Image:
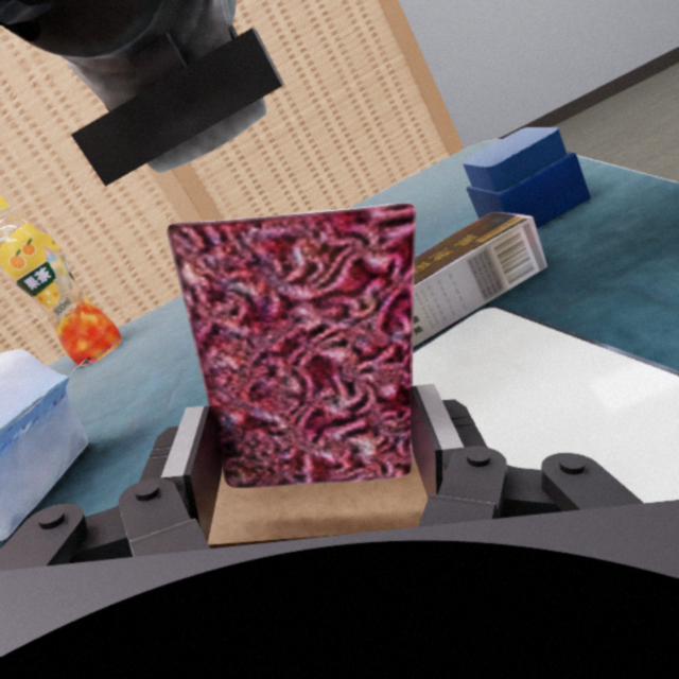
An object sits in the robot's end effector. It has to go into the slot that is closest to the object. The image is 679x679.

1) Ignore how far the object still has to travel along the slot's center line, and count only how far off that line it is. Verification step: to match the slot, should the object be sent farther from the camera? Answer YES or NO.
NO

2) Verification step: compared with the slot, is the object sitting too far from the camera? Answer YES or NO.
YES

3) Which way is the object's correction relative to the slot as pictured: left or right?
Left

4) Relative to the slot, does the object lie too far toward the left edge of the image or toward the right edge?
It lies too far toward the right edge.
